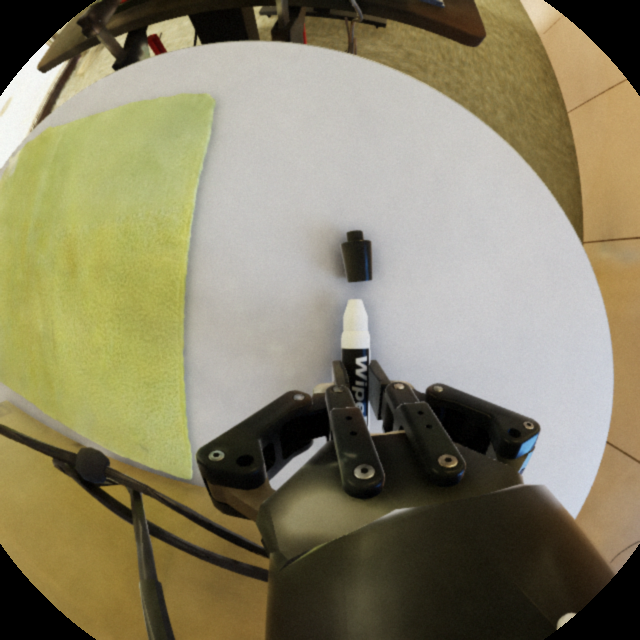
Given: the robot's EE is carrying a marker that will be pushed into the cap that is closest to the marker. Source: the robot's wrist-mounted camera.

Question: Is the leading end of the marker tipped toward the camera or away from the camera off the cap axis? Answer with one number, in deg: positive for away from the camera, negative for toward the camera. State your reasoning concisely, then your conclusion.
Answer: Leading end at [355, 299]
50 mm back along its center line: [355, 382]
If it were straight, that would be at [361, 378]
The difference has a component of 5.3 px toward the camera
At about 0.6 px/mm, that's 5.3 / 0.6 = 8.8 mm
Its rear end leans asin(8.8 / 50) = 10° that way, so its leading end points away from the camera
Answer: 10

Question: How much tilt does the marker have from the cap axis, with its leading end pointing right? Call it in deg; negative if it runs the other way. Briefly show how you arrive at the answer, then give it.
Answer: Leading end at [355, 299]
50 mm back along its center line: [355, 382]
If it were straight, that would be at [361, 378]
The difference has a component of 6.2 px left
At about 1.61 px/mm, that's 6.2 / 1.61 = 3.9 mm
Its rear end leans asin(3.9 / 50) = 4° that way, so its leading end points right
Answer: 4

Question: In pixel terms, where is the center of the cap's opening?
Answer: [360, 280]

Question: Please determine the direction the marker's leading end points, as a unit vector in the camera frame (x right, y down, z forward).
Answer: [-0.01, -1.00, 0.02]

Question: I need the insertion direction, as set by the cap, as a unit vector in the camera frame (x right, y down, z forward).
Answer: [-0.11, -0.98, -0.14]

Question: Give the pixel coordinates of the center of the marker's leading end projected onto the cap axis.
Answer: [361, 299]

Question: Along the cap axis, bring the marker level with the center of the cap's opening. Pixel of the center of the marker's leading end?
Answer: [353, 281]
